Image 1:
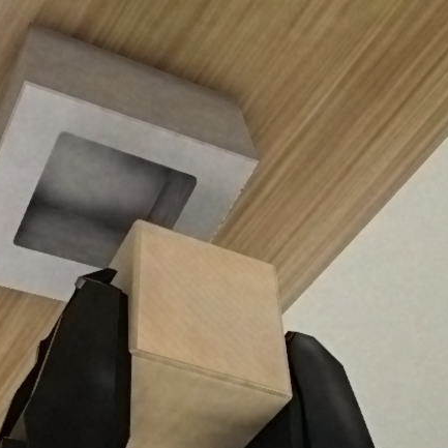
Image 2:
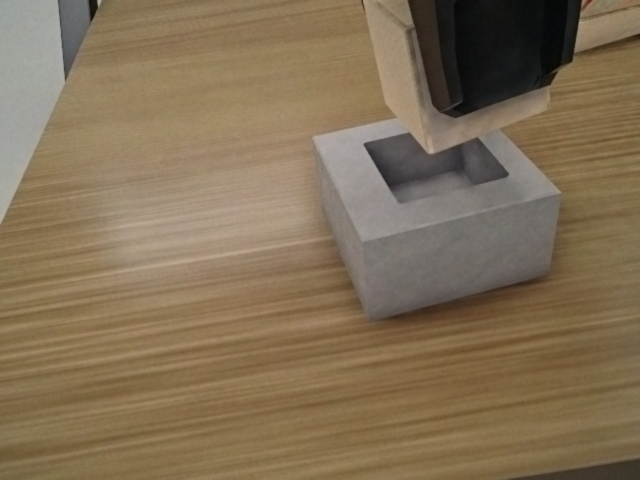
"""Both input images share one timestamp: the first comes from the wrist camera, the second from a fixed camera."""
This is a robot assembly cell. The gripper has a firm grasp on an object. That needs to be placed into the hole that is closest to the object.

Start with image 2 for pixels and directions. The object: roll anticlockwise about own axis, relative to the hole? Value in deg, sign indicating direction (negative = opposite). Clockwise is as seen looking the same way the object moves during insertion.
0.7
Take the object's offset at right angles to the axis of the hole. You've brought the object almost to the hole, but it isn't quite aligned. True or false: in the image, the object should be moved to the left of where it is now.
True
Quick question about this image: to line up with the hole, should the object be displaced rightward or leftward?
It should be displaced leftward.
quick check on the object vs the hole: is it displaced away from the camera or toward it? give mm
toward the camera, 12.0 mm
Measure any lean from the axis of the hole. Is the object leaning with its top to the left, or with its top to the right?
Top to the left
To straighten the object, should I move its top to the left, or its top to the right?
Top to the right
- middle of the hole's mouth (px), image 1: (105, 210)
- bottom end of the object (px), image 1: (178, 288)
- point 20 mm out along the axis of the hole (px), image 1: (109, 270)
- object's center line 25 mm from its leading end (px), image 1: (179, 394)
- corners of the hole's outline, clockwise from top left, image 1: (60, 130), (202, 176), (144, 279), (10, 244)
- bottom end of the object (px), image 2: (463, 106)
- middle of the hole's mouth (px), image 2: (433, 158)
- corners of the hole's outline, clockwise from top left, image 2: (361, 142), (462, 119), (513, 176), (398, 204)
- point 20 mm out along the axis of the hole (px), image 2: (433, 93)
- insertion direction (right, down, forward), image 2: [0.11, 0.77, 0.63]
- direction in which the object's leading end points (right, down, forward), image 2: [0.26, 0.75, 0.60]
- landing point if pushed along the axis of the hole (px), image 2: (460, 183)
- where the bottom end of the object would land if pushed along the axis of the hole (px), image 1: (166, 220)
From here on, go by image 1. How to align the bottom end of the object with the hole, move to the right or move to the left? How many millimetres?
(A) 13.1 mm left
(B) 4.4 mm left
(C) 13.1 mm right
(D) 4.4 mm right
A
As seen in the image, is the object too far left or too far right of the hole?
Too far right
